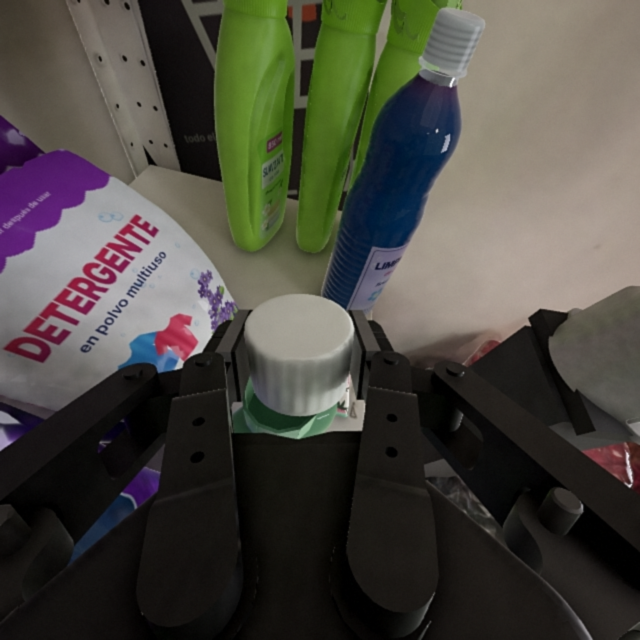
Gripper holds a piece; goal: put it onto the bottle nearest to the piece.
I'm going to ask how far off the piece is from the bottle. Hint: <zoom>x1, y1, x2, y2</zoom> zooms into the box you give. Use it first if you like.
<zoom>170, 320, 370, 520</zoom>
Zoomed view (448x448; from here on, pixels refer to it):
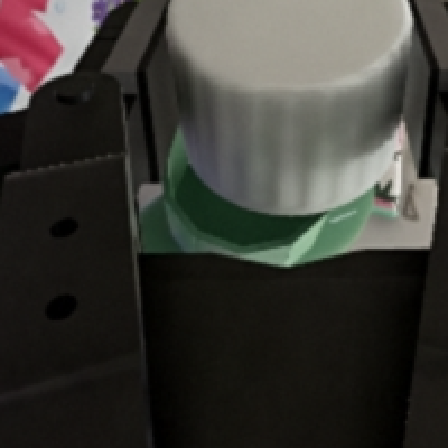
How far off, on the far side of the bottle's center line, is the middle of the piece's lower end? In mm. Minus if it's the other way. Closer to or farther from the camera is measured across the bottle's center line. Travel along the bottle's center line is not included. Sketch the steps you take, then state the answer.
Bottom at (292, 126), bottle at (252, 158)
Gap along the axis ≈ 6.2 mm
Pushed straight on, it lands at (289, 137)
Its miss has a component of 26.5 px farther from the camera
Scale that way ≈ 4.6 px/mm
Offset = 26.5 / 4.6 = 5.8 mm
So: 5.8
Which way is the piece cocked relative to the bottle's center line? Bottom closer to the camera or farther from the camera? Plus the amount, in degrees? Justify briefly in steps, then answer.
If it were straight, the piece would be seen about 23° from end-on
It's seen about 39° from end-on
Its tail end leans 39 - 23 = 16° farther from the camera, so its bottom points closer to the camera
So: Closer, 16°
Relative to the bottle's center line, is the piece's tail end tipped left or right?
Left
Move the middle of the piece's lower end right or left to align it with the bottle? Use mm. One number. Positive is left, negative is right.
6.9
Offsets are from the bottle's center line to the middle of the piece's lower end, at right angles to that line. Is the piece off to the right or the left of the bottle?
It's off to the right.
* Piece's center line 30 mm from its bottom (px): (292, 15)
